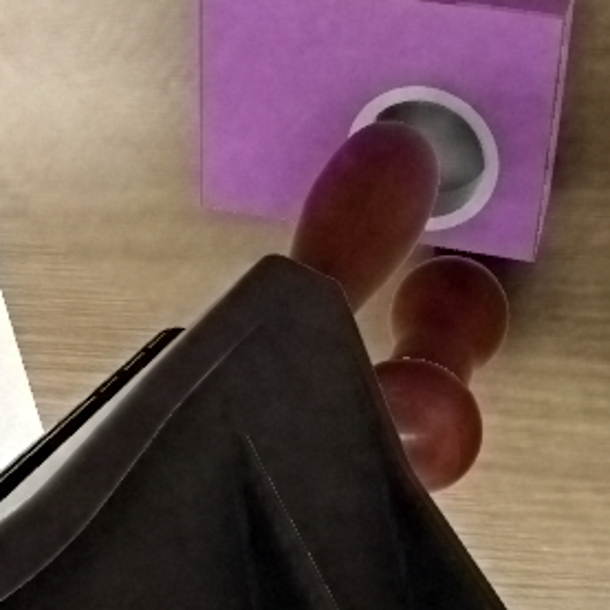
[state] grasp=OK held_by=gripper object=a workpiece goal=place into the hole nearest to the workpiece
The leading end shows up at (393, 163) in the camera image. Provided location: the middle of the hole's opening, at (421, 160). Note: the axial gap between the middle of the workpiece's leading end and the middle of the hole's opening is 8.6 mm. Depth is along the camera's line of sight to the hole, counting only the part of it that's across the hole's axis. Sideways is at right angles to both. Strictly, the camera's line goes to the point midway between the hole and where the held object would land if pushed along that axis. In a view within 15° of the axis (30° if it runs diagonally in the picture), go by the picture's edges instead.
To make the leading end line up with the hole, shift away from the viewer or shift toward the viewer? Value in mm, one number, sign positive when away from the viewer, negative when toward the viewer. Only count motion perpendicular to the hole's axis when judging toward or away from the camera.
1
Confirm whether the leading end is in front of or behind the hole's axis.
in front
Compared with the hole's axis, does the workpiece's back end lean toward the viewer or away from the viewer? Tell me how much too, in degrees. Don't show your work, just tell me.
0 degrees
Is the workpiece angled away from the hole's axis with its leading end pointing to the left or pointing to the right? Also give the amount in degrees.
0 degrees
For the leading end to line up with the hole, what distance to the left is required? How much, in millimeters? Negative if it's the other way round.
-4
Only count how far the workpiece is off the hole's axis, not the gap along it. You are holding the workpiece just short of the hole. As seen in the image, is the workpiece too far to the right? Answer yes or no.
No
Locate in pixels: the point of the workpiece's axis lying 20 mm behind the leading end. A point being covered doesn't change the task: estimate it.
(364, 214)
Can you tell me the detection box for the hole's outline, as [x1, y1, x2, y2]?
[359, 100, 484, 217]
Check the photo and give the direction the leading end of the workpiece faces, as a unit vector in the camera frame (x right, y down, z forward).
[0.32, -0.41, 0.85]
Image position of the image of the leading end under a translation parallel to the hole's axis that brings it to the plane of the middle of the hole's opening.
(403, 144)
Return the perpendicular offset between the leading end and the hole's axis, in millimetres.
4 mm
